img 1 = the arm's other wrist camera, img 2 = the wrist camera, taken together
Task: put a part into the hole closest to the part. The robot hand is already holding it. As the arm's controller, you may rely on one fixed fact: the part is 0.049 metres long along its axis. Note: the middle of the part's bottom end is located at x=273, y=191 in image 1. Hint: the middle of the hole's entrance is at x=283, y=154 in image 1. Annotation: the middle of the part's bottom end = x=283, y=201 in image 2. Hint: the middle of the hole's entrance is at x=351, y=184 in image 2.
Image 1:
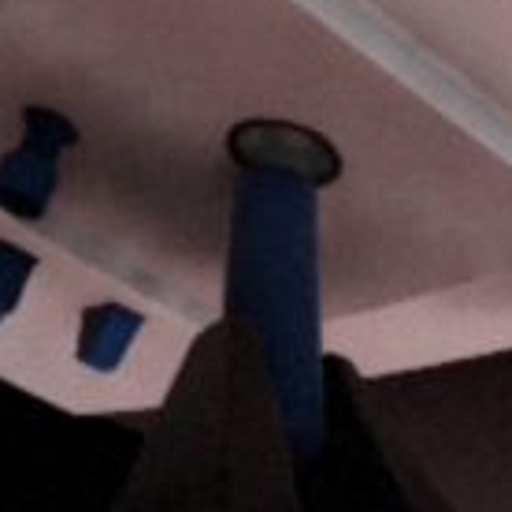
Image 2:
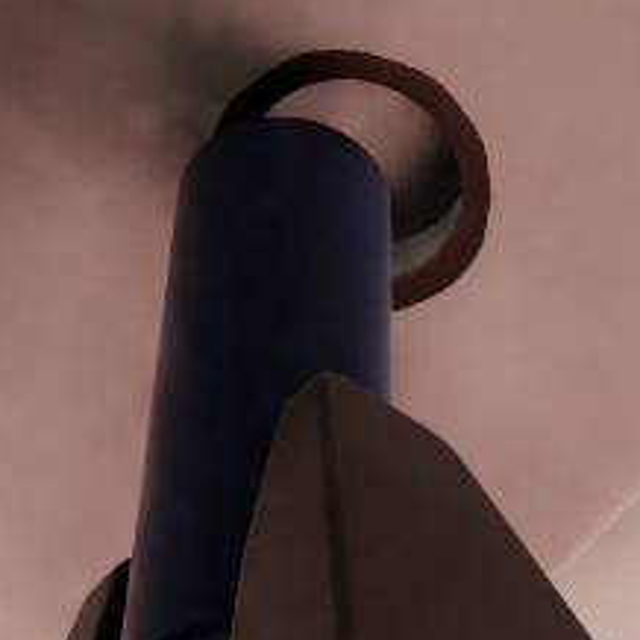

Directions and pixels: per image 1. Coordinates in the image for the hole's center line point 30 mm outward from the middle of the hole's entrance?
x=239, y=303
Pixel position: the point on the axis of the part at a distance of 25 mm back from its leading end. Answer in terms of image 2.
x=270, y=432
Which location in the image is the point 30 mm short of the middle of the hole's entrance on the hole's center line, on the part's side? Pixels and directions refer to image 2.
x=286, y=365
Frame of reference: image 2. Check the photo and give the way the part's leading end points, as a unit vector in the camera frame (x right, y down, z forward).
[0.06, -0.45, 0.89]
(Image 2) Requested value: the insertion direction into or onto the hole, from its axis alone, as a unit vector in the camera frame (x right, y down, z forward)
[0.19, -0.23, 0.95]
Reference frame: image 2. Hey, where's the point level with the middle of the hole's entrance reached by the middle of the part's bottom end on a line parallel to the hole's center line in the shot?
x=295, y=173
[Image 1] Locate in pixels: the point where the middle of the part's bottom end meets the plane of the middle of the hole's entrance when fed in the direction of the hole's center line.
x=280, y=167
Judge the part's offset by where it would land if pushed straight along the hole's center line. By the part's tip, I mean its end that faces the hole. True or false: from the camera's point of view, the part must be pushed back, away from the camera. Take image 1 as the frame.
False
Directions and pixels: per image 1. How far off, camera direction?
4.4 mm too far from the camera.
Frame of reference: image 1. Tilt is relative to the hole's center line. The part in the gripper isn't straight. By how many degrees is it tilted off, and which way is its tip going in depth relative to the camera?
10°, tip away from the camera
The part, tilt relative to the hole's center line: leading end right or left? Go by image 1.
left
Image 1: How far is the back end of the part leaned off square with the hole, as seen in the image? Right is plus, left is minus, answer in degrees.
12°
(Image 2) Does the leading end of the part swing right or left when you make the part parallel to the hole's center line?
right
